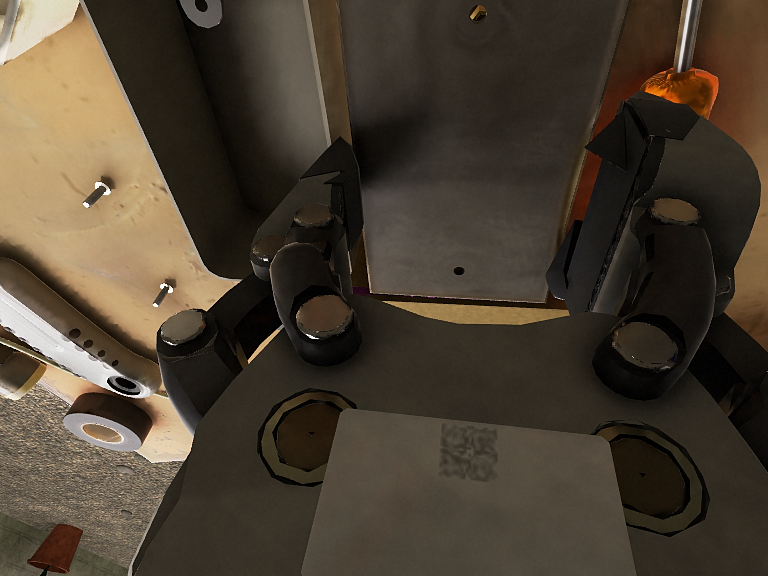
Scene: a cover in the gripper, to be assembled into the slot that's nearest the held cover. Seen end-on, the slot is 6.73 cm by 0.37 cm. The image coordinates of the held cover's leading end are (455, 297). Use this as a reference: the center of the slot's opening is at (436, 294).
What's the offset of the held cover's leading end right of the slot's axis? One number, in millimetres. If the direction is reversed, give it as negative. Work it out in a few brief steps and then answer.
Leading end at (455, 297), slot at (436, 294)
Gap along the axis ≈ 1.1 mm
Pushed straight in, it lands at (455, 299)
Its miss has a component of 19.9 px right
Scale that way ≈ 2.63 px/mm
Offset = 19.9 / 2.63 = 7.6 mm
Answer: 7.6
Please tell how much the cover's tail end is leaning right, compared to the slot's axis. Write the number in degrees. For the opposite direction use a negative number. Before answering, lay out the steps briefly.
Leading end at (455, 297)
50 mm back along its center line: (465, 182)
If it were straight, that would be at (463, 181)
The difference has a component of 2.3 px right
At about 3.35 px/mm, that's 2.3 / 3.35 = 0.7 mm
Its tail end leans asin(0.7 / 50) = 1° that way, so its leading end points left
Answer: 1
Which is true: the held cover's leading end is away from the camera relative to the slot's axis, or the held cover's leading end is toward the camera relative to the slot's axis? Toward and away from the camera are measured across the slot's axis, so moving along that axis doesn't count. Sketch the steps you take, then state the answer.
Leading end at (455, 297), slot at (436, 294)
Gap along the axis ≈ 1.1 mm
Pushed straight in, it lands at (455, 299)
Its miss has a component of 4.1 px toward the camera
Scale that way ≈ 1.87 px/mm
Offset = 4.1 / 1.87 = 2.2 mm
Answer: Toward
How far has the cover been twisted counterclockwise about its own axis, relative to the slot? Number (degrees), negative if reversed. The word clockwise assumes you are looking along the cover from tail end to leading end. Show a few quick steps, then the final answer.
Across its leading end, its midline runs from (370, 291) to (545, 302)
Matched to the slot, that would run from (370, 292) to (545, 302)
So it's rolled about 0°
Answer: 0
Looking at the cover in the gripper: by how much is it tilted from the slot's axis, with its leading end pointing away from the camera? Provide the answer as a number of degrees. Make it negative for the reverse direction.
1
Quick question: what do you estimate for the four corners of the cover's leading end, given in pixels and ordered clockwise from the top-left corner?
(370, 289), (544, 300), (545, 304), (369, 294)
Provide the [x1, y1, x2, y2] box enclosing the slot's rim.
[349, 286, 526, 301]
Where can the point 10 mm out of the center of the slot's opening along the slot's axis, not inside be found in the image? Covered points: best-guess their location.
(436, 275)
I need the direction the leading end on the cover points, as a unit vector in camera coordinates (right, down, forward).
[0.05, 0.70, 0.71]
